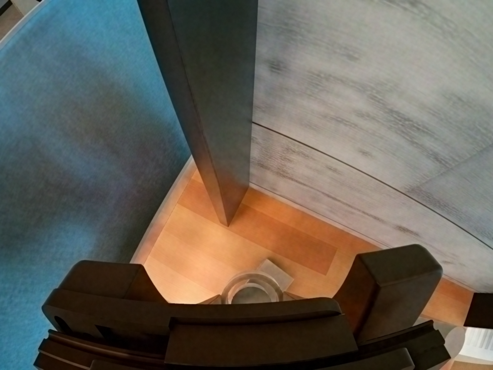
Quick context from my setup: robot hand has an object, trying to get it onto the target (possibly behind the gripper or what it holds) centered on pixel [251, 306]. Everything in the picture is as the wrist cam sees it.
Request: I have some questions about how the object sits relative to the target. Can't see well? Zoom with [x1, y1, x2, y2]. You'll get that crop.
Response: [200, 260, 310, 370]
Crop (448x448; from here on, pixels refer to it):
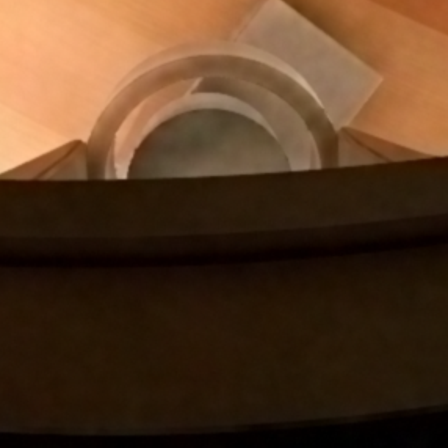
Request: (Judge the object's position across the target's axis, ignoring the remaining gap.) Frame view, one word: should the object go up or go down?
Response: down
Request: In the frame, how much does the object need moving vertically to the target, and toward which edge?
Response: 7 mm, toward the bottom edge
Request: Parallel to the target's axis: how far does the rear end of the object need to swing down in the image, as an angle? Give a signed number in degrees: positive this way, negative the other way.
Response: -6
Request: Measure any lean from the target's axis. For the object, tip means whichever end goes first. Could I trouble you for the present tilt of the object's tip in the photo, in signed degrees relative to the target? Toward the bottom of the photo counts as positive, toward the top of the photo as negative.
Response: -6°
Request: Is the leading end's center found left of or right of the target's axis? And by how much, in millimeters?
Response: 0 mm
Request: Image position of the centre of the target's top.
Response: [209, 189]
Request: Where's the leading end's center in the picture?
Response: [212, 155]
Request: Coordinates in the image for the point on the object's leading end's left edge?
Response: [92, 153]
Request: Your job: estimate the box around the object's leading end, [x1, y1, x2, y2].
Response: [92, 39, 332, 263]
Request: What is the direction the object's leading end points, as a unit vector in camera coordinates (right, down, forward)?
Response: [0.01, 0.20, 0.98]
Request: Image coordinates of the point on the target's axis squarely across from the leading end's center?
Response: [209, 193]
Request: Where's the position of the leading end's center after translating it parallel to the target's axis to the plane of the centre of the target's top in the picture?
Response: [212, 151]
